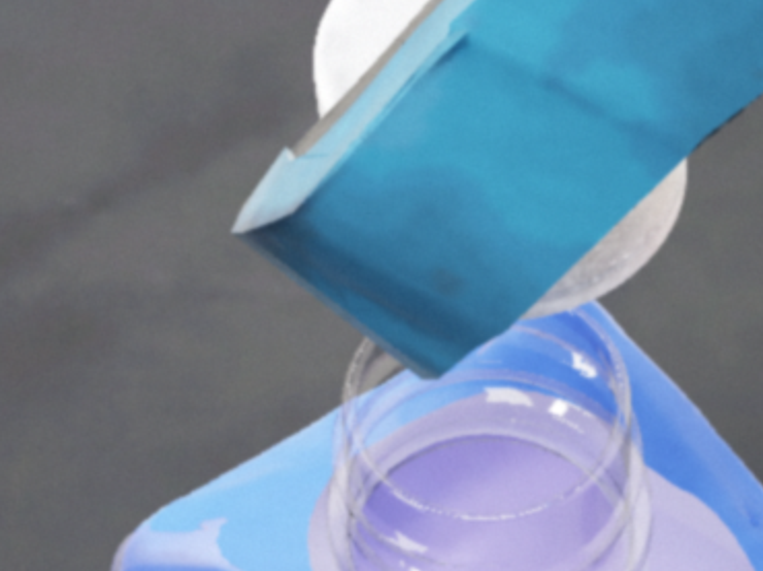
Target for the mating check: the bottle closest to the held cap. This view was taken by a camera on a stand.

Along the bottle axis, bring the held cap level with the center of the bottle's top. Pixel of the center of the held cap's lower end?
[501, 277]
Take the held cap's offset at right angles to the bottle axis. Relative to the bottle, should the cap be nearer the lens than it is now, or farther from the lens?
Nearer
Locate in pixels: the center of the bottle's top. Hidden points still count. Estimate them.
[486, 395]
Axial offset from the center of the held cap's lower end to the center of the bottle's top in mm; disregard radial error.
19.3 mm
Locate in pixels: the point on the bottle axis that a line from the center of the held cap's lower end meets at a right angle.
[492, 297]
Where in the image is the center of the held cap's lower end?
[507, 177]
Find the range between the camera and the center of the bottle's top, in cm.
58.1 cm
